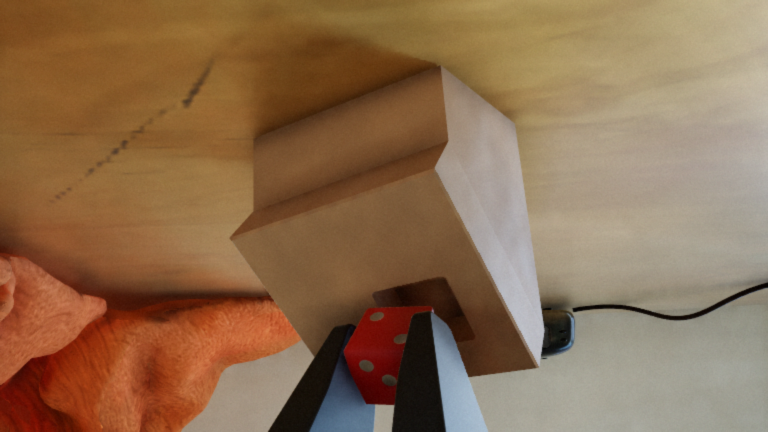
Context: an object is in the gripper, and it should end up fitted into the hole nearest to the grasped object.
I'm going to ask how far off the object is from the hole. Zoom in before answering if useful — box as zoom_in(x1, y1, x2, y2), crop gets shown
zoom_in(320, 230, 520, 430)
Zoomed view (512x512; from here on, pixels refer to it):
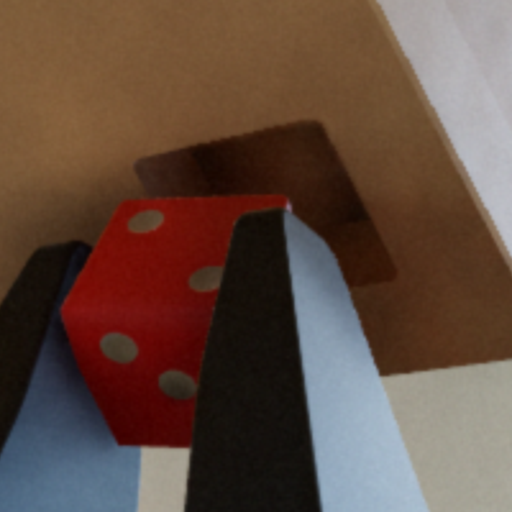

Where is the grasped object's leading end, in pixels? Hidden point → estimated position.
(220, 262)

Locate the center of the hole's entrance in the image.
(264, 219)

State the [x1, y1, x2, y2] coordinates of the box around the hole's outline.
[123, 116, 408, 310]

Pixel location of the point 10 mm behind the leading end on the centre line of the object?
(186, 341)

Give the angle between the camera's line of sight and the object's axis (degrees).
43°

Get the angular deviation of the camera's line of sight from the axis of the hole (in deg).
45°

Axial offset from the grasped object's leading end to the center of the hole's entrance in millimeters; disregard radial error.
2.4 mm

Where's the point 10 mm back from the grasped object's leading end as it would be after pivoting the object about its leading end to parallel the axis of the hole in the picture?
(185, 348)

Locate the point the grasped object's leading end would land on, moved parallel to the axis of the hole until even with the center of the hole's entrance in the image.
(228, 243)

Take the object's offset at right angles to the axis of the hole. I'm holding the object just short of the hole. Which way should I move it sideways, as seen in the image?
Right.

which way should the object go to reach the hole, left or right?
right

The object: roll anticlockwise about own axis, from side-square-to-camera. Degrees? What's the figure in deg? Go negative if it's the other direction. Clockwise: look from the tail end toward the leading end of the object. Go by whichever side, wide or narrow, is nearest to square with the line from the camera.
32

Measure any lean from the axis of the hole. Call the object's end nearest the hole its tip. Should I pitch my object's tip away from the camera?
No.

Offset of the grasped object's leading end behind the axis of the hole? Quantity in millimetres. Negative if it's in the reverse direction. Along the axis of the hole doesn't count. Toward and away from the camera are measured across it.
4.4

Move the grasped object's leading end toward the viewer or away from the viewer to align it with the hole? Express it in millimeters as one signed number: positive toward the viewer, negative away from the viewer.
4.4

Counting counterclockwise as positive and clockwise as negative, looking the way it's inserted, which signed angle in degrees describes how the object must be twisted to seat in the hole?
13°

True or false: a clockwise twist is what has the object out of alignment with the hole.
True
